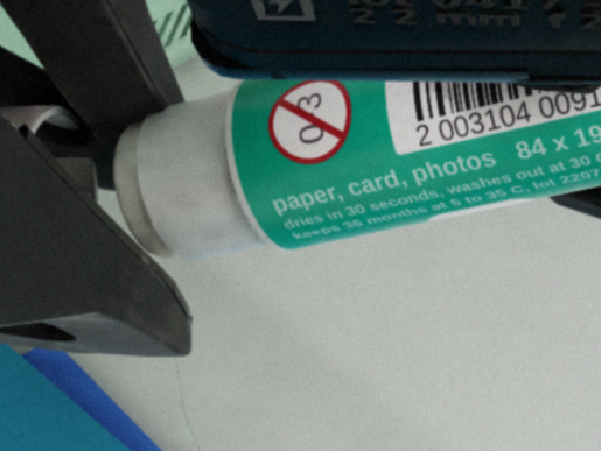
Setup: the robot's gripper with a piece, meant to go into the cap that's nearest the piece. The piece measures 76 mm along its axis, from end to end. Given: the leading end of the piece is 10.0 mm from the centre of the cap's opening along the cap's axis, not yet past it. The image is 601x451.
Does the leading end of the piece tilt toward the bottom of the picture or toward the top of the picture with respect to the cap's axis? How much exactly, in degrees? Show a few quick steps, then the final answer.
Leading end at (148, 191)
50 mm back along its center line: (569, 94)
If it were straight, that would be at (588, 190)
The difference has a component of 94.9 px toward the top of the picture
At about 9.74 px/mm, that's 94.9 / 9.74 = 9.7 mm
Its back end leans asin(9.7 / 50) = 11° that way, so its leading end points toward the bottom of the picture
So: 11 degrees down
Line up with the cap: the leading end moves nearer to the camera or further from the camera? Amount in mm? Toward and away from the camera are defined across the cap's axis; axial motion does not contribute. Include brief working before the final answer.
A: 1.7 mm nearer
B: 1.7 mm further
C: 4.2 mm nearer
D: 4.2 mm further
Leading end at (148, 191), cap at (60, 193)
Gap along the axis ≈ 10.0 mm
Pushed straight in, it lands at (67, 191)
Its miss has a component of 6.7 px further from the camera
Scale that way ≈ 3.99 px/mm
Offset = 6.7 / 3.99 = 1.7 mm
So: A
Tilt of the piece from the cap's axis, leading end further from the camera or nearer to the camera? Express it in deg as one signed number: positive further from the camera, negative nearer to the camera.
6
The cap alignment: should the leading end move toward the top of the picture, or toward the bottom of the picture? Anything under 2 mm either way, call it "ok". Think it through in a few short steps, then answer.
Leading end at (148, 191), cap at (60, 193)
Gap along the axis ≈ 10.0 mm
Pushed straight in, it lands at (67, 191)
Its miss has a component of 1.7 px toward the top of the picture
Scale that way ≈ 8.81 px/mm
Offset = 1.7 / 8.81 = 0.2 mm
So: ok
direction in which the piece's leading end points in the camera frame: [-0.91, 0.16, 0.38]
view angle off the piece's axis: 61 degrees
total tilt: 13 degrees
